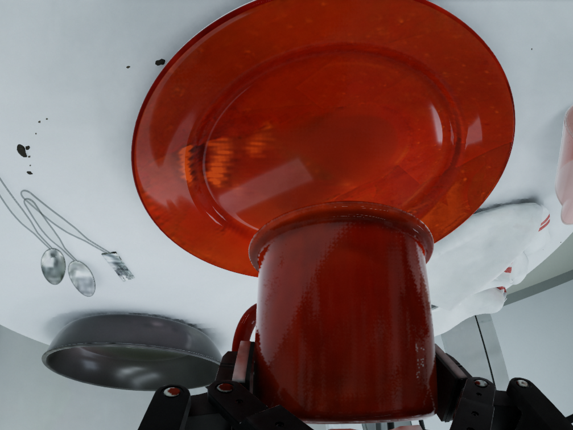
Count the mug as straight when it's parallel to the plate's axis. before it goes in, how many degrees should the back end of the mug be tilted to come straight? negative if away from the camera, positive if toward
+2.2°
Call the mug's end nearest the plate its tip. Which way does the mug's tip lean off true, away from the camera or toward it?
Toward
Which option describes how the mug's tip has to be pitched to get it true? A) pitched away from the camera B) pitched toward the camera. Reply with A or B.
A
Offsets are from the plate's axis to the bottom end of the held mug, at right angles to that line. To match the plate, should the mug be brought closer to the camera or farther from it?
Farther
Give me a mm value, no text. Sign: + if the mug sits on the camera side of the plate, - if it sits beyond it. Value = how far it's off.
17.5
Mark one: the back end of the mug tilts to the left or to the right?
left
